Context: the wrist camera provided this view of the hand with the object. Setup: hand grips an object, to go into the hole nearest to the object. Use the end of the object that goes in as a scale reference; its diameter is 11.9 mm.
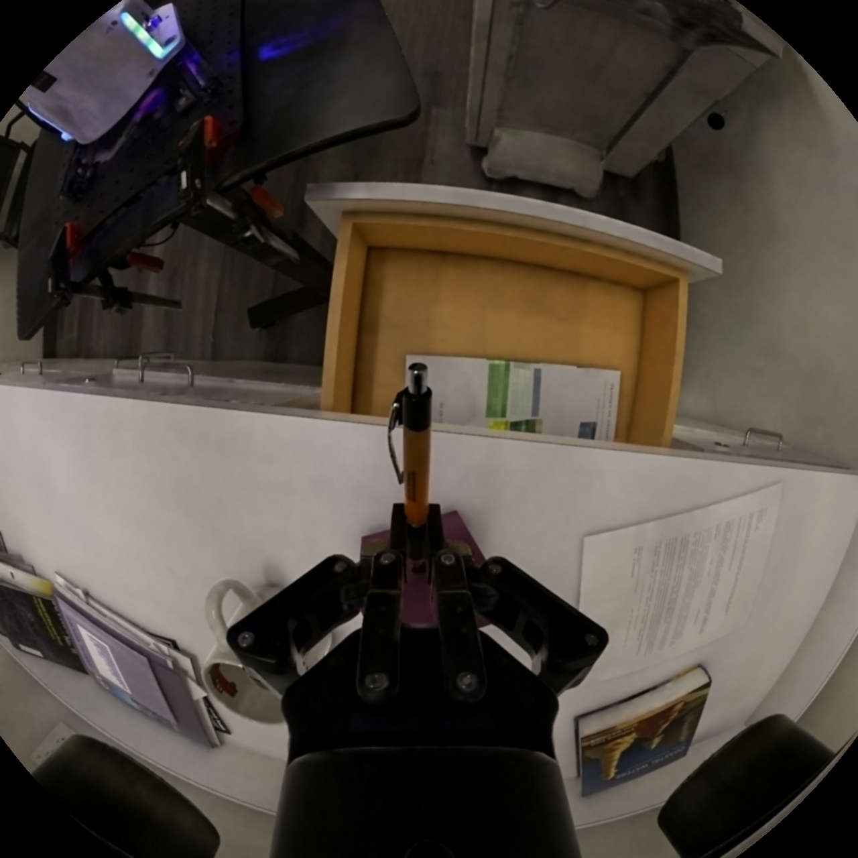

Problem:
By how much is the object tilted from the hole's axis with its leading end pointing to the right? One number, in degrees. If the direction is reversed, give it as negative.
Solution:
-8
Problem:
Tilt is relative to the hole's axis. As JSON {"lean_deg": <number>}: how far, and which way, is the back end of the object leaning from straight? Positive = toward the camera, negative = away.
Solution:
{"lean_deg": 34}
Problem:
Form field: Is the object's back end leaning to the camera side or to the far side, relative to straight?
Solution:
The back end leans 34° to the camera side.
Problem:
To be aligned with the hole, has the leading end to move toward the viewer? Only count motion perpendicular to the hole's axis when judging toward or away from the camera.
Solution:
No
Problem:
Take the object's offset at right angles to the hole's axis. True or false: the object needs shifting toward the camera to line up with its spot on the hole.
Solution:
False
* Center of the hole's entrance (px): (422, 567)
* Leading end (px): (416, 565)
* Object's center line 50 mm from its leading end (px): (416, 520)
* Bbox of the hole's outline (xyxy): [411, 561, 433, 574]
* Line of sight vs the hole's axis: 59°
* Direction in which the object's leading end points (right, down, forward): [-0.03, 0.75, 0.66]
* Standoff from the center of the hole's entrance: 0.0041 m
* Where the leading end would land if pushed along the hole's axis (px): (418, 570)
